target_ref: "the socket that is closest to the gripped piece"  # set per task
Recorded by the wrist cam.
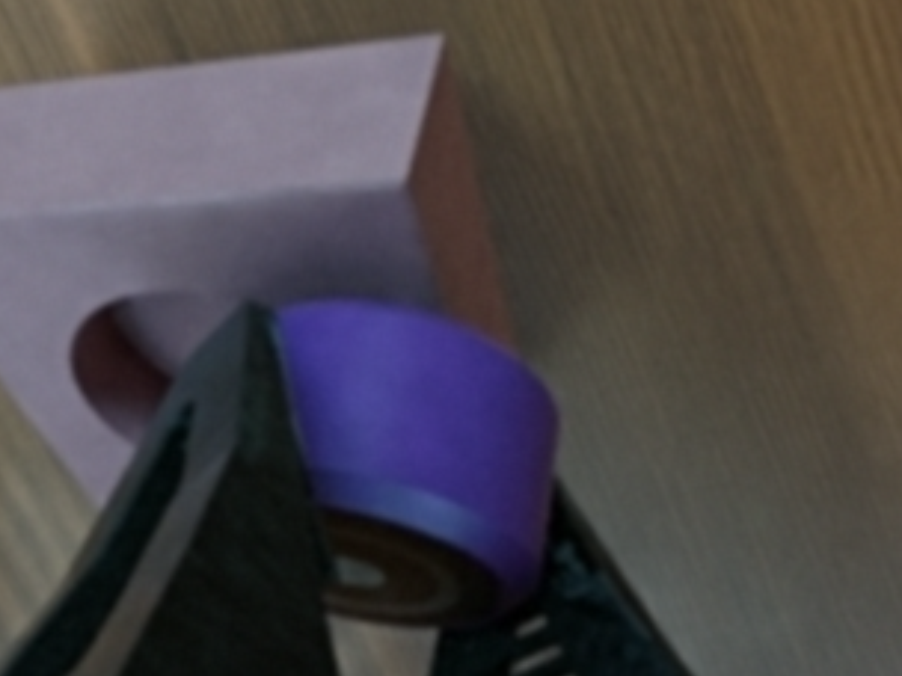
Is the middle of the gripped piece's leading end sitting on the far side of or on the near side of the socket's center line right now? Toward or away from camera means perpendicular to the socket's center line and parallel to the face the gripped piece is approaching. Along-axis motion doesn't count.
Near side

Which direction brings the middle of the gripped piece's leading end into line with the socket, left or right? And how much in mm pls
Left, 22.4 mm

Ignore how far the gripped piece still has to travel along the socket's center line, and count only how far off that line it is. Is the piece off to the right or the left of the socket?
It's off to the right.

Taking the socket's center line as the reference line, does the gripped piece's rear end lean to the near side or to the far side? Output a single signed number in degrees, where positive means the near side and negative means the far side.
-9

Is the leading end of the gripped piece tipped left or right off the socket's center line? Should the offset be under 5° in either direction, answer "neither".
neither

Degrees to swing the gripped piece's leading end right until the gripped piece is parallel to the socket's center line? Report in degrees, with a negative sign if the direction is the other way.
1
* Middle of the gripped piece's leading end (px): [391, 385]
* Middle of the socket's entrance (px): [223, 401]
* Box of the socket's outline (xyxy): [69, 291, 379, 491]
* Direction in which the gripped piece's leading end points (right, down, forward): [0.21, -0.86, 0.47]
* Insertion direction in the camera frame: [0.21, -0.78, 0.60]
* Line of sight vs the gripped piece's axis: 61°
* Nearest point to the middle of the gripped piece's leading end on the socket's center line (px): [217, 418]
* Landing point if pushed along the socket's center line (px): [395, 367]
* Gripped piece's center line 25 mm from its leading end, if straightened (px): [354, 544]
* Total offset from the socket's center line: 29.9 mm
